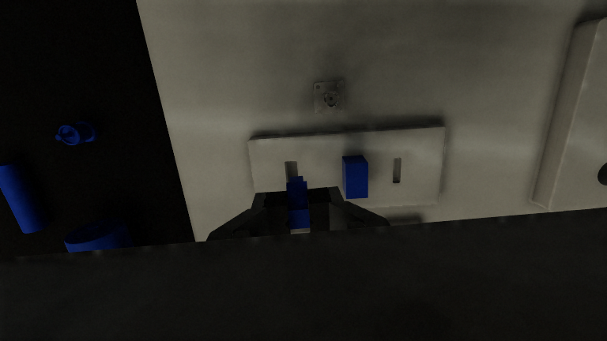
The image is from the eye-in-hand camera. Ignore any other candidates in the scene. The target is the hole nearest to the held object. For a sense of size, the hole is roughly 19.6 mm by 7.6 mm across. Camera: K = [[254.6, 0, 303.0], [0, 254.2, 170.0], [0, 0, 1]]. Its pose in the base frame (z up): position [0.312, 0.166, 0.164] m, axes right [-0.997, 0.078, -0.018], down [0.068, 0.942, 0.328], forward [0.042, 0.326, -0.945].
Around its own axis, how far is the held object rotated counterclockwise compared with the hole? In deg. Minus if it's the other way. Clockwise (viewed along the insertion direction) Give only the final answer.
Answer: 0

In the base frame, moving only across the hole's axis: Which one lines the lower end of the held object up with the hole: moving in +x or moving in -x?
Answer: +x
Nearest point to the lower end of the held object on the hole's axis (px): (289, 192)

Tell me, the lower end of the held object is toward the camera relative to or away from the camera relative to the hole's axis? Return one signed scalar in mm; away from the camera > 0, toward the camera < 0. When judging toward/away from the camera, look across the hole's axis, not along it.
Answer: -1

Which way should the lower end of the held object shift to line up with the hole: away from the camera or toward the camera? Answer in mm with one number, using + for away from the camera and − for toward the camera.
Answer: +1
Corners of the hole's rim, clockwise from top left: (284, 161), (296, 160), (299, 190), (287, 190)

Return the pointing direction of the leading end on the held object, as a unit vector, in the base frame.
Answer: [0.06, -0.08, -1.00]

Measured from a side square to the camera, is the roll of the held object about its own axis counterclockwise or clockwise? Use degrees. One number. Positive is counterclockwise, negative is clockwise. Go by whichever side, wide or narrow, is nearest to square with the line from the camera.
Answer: +2
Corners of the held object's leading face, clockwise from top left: (289, 176), (302, 175), (305, 206), (293, 207)

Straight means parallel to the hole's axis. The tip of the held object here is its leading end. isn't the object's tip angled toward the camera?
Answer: yes
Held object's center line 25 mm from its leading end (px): (299, 219)

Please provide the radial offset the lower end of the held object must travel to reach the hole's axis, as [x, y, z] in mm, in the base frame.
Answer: [4.6, 0.0, 0.0]
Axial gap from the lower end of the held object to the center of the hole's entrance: 25 mm
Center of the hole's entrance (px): (292, 176)
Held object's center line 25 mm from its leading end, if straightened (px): (295, 215)

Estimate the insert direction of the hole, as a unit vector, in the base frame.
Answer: [0.00, 0.00, -1.00]
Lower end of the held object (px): (297, 192)
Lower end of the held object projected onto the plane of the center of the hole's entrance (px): (299, 175)
